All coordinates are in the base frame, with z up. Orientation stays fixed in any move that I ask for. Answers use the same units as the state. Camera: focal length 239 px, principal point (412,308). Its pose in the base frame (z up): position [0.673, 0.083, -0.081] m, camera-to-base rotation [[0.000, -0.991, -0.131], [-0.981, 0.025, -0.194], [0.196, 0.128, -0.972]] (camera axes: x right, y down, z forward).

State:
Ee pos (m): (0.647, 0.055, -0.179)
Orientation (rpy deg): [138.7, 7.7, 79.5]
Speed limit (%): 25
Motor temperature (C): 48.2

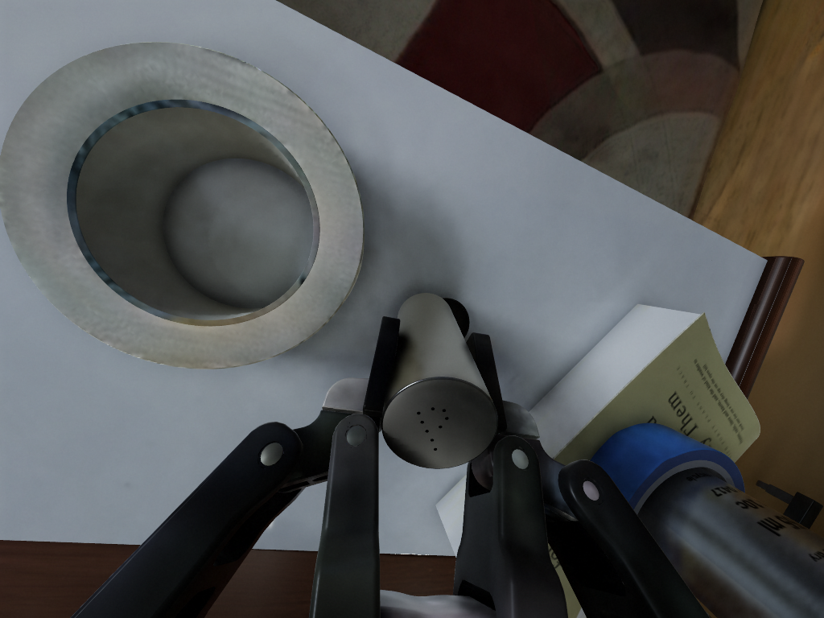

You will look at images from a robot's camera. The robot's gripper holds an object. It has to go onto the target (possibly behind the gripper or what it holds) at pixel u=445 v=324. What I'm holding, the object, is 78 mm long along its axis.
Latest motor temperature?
48.2 C
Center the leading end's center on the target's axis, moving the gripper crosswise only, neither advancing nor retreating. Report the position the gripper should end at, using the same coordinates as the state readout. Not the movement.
(0.642, 0.040, -0.179)
